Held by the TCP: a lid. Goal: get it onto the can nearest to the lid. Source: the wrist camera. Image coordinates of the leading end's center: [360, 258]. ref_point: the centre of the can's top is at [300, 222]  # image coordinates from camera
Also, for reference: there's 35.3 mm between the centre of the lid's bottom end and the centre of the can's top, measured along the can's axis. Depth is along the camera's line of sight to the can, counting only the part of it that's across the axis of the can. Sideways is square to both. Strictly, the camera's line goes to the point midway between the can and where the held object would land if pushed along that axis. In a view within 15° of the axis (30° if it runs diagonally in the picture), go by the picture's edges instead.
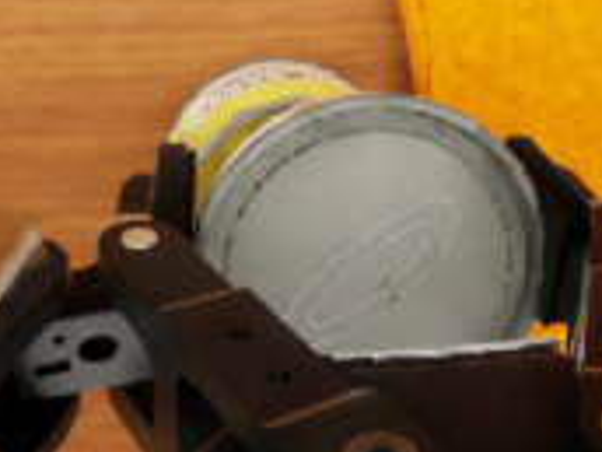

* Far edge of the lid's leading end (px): [428, 388]
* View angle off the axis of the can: 19°
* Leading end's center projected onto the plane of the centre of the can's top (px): [329, 207]
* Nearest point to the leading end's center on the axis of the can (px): [325, 276]
